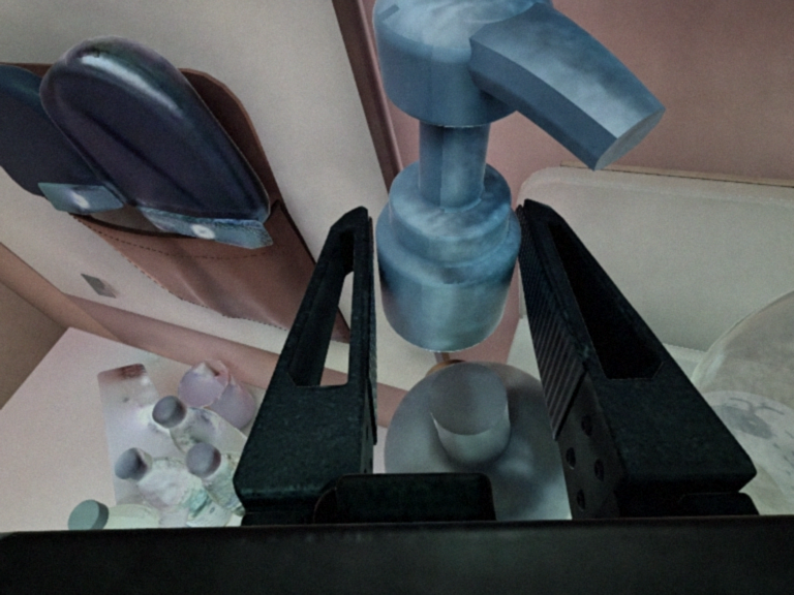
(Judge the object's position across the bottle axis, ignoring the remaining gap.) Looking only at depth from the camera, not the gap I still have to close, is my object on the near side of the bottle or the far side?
It's on the far side.
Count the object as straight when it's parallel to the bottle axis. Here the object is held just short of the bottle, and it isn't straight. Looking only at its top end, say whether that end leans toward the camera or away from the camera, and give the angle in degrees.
Toward the camera, 2°
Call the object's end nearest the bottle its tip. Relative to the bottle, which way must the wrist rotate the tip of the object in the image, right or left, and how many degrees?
Right, 10 degrees
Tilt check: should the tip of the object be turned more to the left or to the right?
right
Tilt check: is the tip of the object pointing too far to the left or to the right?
left
